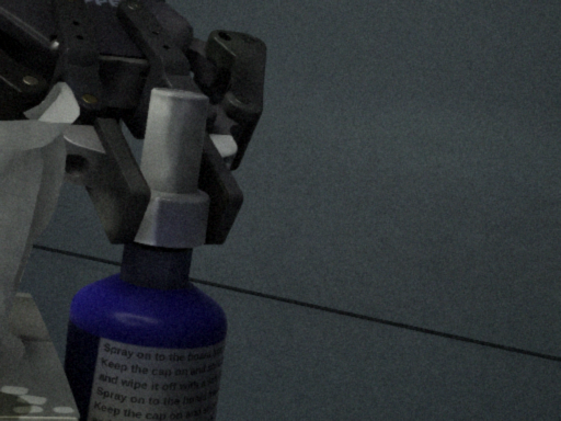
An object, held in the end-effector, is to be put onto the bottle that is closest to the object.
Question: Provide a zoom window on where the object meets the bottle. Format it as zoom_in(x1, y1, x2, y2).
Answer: zoom_in(30, 50, 290, 310)
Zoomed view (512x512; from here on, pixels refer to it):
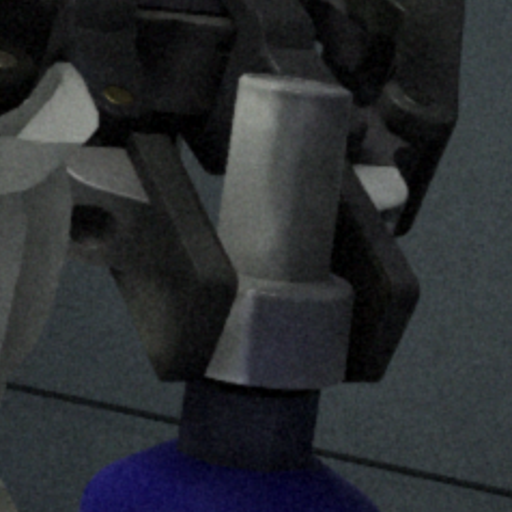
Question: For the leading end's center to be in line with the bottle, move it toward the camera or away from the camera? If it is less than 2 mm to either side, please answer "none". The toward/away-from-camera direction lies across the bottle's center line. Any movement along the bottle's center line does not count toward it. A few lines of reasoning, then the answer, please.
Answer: Leading end at (257, 365), bottle at (254, 382)
Gap along the axis ≈ 2.7 mm
Pushed straight on, it lands at (255, 382)
Its miss has a component of 0.4 px away from the camera
Scale that way ≈ 1.28 px/mm
Offset = 0.4 / 1.28 = 0.3 mm
Answer: none
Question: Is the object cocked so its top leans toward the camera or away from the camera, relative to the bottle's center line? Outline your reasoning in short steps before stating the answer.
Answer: If it were straight, the object would be seen about 79° from end-on
It's seen about 76° from end-on
Its top leans 79 - 76 = 3° toward the camera, so its leading end points away from the camera
Answer: toward
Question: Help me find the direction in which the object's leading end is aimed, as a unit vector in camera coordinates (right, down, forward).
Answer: [-0.16, 0.97, 0.20]
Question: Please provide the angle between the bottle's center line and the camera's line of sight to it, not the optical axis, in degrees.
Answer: 78°
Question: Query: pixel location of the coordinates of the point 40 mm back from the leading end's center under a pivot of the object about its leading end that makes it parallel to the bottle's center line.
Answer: (291, 121)
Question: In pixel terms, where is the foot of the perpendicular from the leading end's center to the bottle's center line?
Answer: (257, 366)
